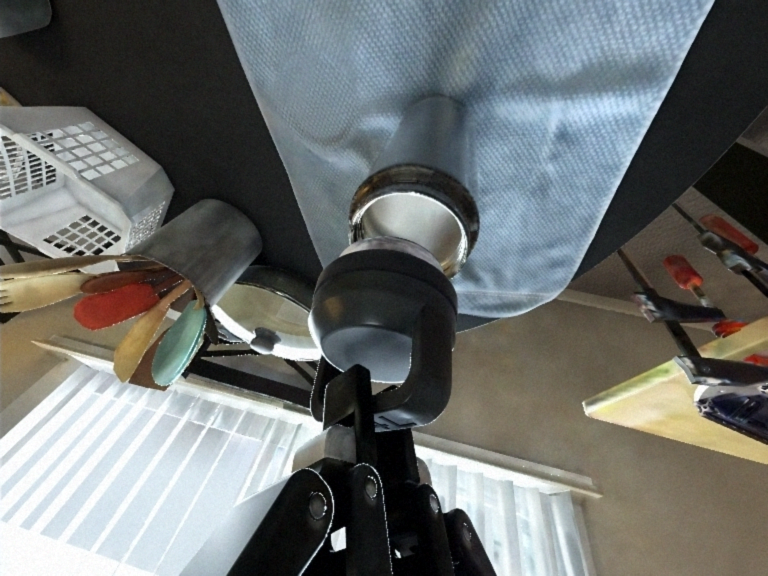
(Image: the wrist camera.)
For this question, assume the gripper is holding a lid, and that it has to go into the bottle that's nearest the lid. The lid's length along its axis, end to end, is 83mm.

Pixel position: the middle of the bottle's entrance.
[405, 248]
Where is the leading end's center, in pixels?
[388, 281]
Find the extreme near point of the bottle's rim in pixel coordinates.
[421, 196]
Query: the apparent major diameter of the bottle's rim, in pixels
116 px
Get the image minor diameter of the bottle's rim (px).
93 px
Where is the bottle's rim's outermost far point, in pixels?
[394, 286]
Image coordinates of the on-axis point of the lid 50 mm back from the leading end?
[377, 354]
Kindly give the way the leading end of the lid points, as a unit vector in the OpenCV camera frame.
[0.12, -0.73, 0.67]
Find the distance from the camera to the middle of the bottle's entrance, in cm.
16.1 cm
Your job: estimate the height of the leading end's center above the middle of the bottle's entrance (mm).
15.0 mm
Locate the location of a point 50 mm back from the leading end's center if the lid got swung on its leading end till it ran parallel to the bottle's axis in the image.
[368, 352]
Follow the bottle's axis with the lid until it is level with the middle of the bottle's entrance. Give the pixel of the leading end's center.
[393, 265]
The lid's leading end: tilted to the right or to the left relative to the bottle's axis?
Left
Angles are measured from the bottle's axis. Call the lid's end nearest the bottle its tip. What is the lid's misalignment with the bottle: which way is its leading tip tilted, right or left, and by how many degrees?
Left, 5 degrees
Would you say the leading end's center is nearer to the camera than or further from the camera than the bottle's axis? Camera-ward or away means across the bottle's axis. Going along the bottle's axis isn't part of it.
Further
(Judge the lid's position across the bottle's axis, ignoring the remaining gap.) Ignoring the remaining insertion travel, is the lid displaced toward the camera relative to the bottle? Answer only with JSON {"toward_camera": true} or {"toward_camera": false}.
{"toward_camera": false}
